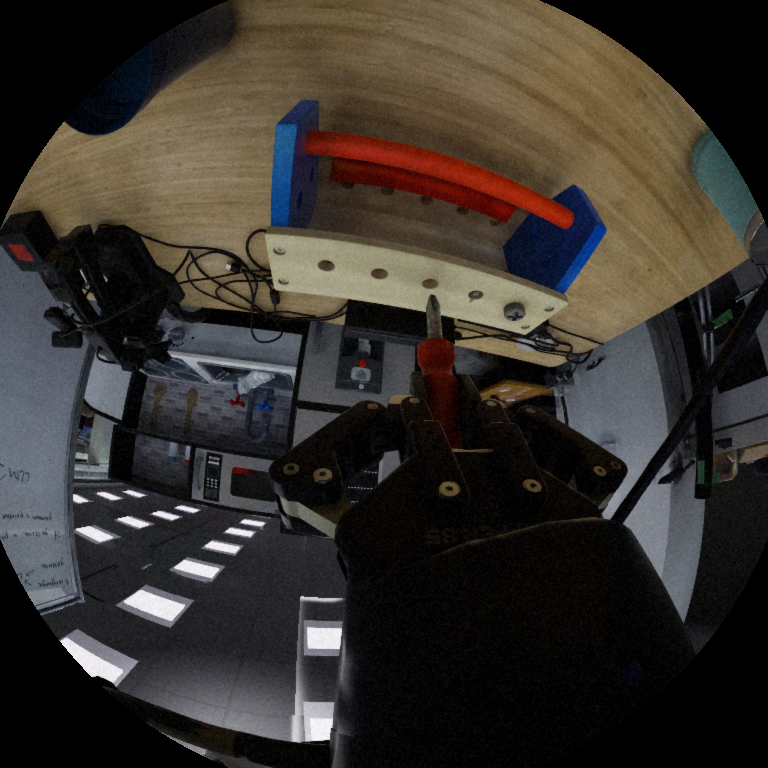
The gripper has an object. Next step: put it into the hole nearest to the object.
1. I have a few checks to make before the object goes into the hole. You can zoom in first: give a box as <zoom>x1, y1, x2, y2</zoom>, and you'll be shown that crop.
<zoom>380, 250, 480, 350</zoom>
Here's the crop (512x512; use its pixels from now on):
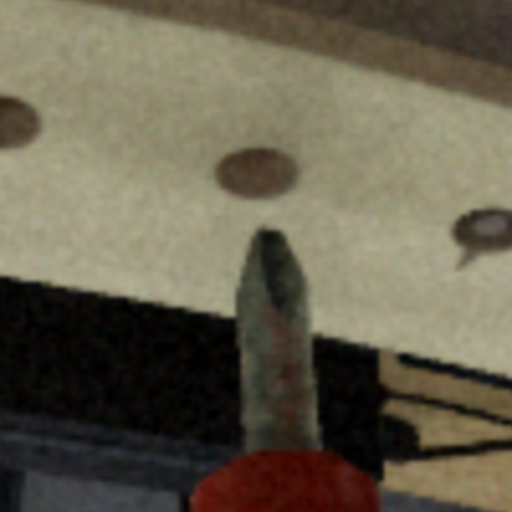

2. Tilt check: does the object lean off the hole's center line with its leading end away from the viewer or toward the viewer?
away

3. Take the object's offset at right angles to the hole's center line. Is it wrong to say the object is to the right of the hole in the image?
No

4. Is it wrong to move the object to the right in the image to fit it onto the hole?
Yes

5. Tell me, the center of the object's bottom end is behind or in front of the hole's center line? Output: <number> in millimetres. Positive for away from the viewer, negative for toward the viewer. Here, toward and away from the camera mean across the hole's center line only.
4

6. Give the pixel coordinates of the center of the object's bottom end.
(267, 236)

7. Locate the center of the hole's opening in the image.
(257, 175)

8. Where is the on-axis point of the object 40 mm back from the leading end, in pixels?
(281, 436)

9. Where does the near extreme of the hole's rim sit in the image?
(256, 150)

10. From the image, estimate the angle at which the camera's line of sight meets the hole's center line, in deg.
52.2°

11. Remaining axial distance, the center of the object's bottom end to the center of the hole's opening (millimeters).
9 mm

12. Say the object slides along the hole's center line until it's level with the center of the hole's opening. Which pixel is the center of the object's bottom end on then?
(266, 189)

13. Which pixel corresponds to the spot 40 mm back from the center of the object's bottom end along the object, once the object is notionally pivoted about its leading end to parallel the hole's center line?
(271, 472)
